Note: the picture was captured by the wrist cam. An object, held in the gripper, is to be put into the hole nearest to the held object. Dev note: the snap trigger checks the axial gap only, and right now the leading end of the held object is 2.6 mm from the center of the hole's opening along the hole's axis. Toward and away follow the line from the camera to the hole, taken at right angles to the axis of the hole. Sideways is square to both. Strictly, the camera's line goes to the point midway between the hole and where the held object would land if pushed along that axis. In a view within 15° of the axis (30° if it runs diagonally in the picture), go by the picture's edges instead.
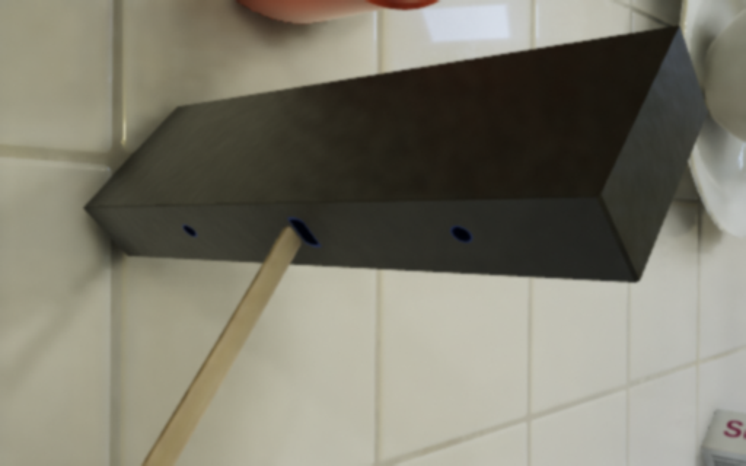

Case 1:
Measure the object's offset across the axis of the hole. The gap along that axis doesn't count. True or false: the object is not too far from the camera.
True
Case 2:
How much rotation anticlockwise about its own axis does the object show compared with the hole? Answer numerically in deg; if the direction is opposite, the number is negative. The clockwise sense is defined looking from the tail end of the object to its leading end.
+1
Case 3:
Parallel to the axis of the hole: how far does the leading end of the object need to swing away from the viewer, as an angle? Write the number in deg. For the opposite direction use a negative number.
-5
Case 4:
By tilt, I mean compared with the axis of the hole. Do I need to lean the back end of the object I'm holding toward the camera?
No.
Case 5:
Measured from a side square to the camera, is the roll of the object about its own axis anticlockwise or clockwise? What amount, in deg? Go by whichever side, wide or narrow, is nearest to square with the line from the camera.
34° clockwise
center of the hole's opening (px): [304, 232]
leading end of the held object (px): [293, 233]
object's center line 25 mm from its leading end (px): [234, 327]
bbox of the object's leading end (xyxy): [284, 224, 302, 243]
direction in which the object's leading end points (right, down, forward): [0.39, -0.71, 0.58]
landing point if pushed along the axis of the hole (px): [300, 225]
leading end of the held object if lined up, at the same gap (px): [297, 241]
